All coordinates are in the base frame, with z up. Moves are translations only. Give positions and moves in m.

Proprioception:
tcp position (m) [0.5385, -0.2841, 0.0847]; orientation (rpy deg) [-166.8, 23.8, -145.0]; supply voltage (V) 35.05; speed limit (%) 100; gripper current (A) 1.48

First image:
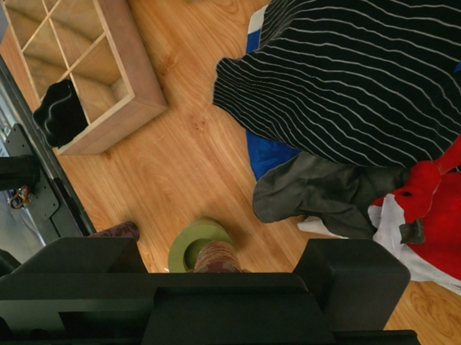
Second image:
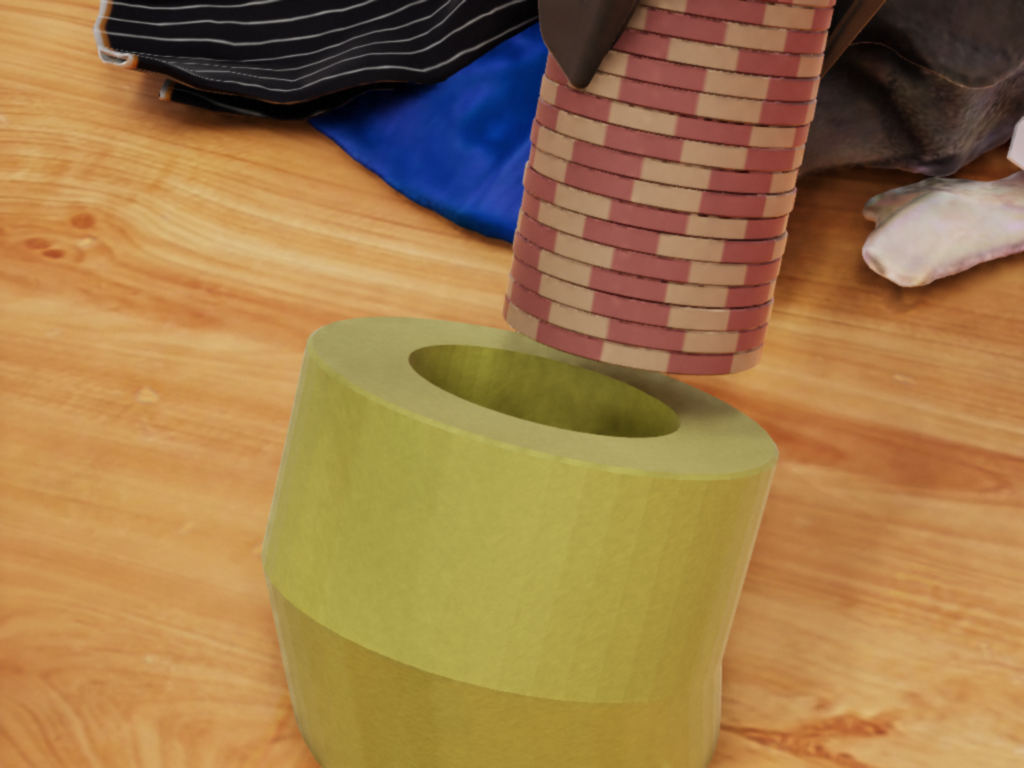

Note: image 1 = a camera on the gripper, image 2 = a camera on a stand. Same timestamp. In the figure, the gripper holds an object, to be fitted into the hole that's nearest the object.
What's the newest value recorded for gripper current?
1.48 A
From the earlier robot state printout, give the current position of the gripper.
[0.5385, -0.2841, 0.0847]
